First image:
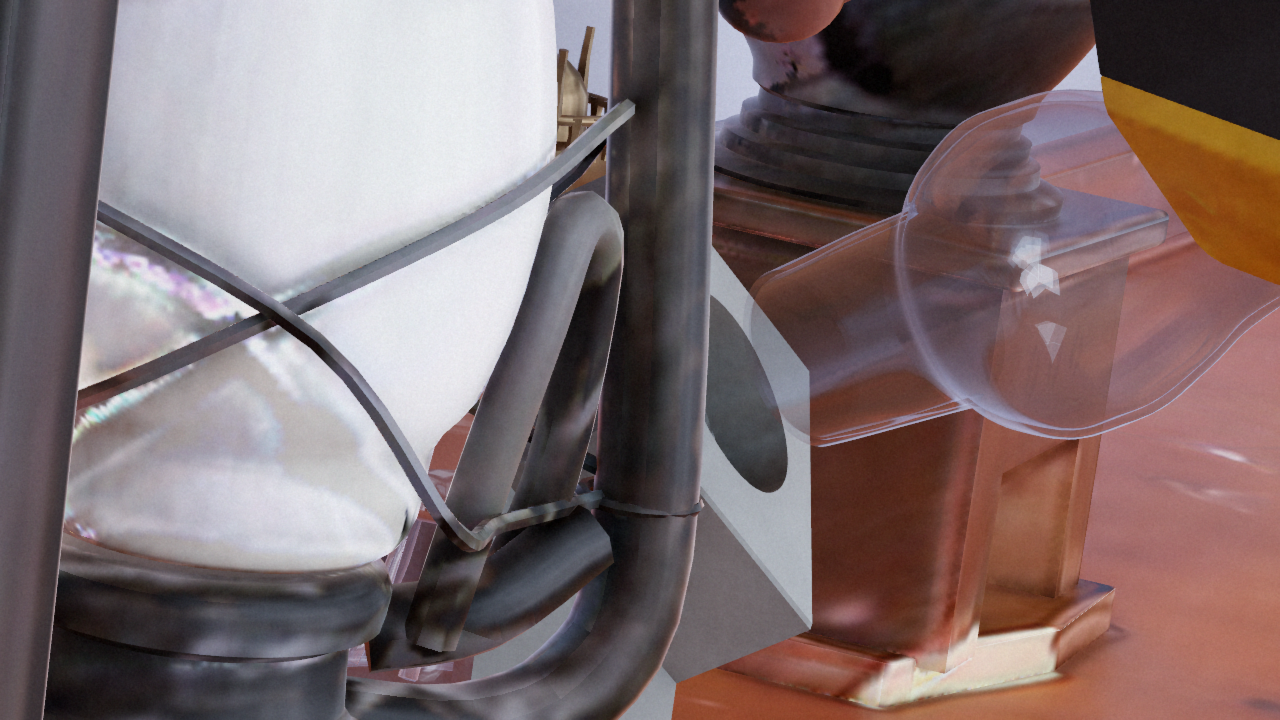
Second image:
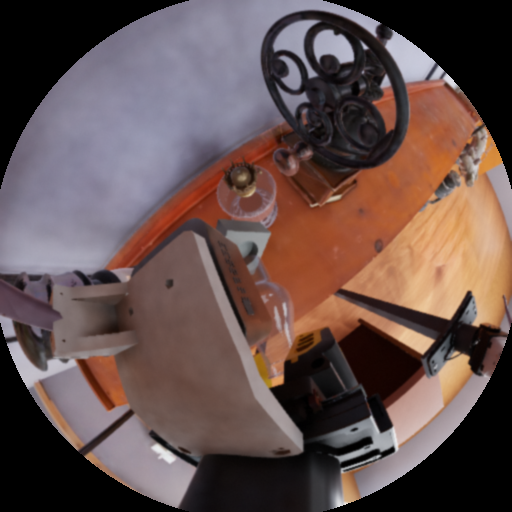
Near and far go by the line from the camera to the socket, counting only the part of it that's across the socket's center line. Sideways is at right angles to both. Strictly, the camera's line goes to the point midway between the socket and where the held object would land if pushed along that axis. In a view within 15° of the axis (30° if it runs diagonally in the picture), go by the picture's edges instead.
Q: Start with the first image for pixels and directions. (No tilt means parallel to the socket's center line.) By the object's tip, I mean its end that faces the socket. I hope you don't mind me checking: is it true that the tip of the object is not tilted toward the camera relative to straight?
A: Yes

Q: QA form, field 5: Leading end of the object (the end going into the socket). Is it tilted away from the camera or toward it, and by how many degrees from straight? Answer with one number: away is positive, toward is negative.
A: 15°

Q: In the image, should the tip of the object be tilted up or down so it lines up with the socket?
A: down

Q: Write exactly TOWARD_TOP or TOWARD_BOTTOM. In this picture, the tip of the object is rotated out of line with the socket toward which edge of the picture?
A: TOWARD_TOP

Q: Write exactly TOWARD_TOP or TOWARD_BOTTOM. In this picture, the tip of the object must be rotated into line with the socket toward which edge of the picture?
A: TOWARD_BOTTOM

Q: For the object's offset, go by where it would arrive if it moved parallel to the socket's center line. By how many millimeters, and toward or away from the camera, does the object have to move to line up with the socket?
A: 2 mm away from the camera.

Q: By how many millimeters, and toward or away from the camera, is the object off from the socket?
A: 2 mm toward the camera.
